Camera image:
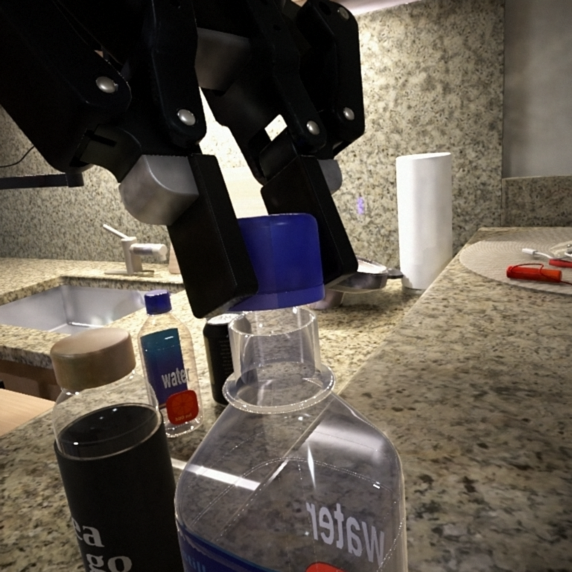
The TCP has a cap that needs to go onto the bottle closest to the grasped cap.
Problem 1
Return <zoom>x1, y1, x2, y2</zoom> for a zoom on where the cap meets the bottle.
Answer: <zoom>150, 170, 360, 380</zoom>
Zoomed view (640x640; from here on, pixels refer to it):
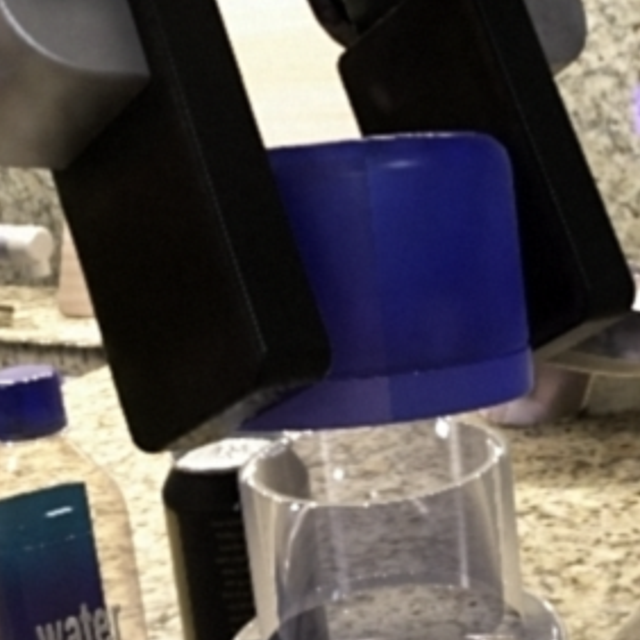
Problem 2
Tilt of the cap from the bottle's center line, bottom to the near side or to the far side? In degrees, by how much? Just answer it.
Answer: 10° to the near side
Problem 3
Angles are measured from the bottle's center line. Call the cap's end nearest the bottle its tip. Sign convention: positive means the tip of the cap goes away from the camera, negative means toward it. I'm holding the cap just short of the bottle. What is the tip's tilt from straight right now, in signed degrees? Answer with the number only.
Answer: -10
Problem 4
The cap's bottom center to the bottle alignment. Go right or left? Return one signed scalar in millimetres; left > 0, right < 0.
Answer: -0.2
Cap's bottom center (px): (366, 403)
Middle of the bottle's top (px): (374, 458)
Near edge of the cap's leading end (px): (369, 427)
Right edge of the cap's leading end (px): (533, 387)
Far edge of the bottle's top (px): (369, 416)
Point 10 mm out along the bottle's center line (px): (362, 354)
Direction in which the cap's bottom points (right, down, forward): [0.09, 0.99, 0.10]
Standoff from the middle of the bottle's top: 5.4 mm
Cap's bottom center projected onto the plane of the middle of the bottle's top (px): (372, 459)
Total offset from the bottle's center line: 0.4 mm
